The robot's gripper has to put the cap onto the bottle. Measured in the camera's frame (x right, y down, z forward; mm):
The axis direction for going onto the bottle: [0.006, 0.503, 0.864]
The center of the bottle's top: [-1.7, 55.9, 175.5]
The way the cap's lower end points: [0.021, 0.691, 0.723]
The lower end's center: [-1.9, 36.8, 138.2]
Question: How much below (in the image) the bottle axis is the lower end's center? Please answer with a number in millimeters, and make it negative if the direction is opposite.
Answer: 2
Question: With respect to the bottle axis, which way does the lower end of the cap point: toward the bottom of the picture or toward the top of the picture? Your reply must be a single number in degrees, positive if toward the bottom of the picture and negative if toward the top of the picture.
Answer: 14
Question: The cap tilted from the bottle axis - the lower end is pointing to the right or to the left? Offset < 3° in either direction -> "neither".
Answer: neither
